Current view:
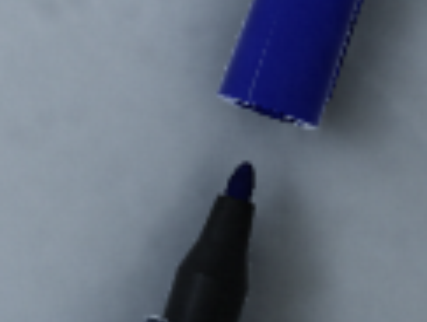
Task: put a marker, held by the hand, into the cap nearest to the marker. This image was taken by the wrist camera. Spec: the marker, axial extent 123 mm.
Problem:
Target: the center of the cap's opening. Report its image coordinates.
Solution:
(266, 112)
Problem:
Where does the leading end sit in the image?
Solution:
(248, 161)
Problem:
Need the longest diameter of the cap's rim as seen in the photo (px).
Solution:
79 px
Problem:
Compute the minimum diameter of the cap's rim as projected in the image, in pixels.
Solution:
6 px
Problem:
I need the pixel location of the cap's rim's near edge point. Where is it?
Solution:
(267, 109)
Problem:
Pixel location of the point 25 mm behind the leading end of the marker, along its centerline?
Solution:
(206, 300)
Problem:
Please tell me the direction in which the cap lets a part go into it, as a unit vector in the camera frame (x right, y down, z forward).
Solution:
[0.32, -0.95, -0.05]
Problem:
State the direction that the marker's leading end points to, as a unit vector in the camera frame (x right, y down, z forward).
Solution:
[0.30, -0.95, 0.09]
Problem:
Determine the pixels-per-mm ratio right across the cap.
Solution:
5.8
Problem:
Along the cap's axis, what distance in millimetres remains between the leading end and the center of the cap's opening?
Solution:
9.1 mm
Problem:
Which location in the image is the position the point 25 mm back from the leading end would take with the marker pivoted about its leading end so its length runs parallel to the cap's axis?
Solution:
(200, 297)
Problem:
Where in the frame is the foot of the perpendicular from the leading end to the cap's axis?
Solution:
(249, 161)
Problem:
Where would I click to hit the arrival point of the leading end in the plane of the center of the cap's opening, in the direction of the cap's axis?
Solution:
(265, 111)
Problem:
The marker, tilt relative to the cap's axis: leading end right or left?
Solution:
left
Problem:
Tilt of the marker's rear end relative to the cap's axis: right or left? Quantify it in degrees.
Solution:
right, 2°
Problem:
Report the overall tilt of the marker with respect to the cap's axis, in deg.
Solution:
8°
